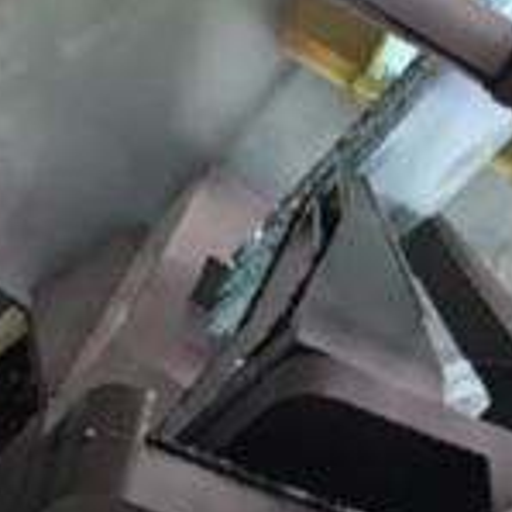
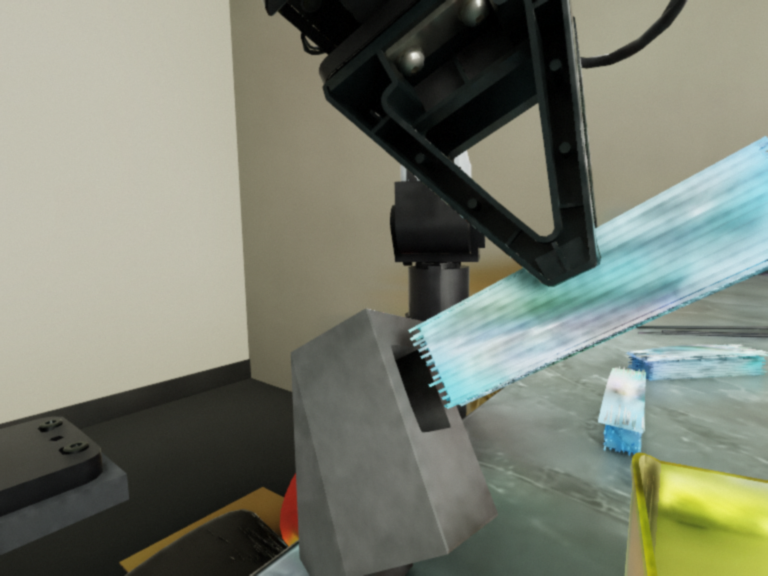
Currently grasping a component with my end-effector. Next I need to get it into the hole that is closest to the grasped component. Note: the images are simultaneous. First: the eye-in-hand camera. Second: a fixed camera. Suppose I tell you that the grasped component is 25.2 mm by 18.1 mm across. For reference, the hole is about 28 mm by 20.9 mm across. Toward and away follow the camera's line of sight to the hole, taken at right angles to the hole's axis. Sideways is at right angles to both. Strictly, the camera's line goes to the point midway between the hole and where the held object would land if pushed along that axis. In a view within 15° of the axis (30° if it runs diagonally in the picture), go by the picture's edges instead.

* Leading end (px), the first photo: (248, 311)
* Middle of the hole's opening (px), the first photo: (228, 315)
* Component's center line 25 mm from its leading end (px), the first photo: (307, 251)
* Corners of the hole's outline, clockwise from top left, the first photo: (209, 253), (279, 301), (249, 381), (172, 330)
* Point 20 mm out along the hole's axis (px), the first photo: (275, 269)
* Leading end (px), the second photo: (434, 369)
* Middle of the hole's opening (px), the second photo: (421, 386)
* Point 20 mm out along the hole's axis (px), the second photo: (475, 361)
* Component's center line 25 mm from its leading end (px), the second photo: (506, 334)
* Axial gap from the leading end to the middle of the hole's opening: 7 mm
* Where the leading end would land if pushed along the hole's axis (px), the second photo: (415, 378)
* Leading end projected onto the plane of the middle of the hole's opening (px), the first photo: (231, 327)
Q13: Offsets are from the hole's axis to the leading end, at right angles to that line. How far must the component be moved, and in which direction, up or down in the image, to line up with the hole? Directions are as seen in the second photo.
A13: 3 mm down
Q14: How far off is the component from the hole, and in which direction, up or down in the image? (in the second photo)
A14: 3 mm up
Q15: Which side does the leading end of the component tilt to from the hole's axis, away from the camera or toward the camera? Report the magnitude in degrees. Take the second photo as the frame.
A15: Toward, 1°
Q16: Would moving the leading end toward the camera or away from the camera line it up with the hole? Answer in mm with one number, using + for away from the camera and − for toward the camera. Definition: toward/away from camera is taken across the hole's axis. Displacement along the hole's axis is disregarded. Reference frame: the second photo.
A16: 1
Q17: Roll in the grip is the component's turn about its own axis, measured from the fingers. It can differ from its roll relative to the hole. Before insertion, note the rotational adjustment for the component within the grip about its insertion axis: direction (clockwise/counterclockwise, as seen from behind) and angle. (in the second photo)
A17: Counterclockwise, 8°
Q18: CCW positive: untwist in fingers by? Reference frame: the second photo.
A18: +8°
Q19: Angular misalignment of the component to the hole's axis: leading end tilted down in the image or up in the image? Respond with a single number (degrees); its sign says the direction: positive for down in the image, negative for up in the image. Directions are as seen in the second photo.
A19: 1
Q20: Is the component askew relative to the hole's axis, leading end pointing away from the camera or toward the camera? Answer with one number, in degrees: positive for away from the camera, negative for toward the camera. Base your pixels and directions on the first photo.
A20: 1
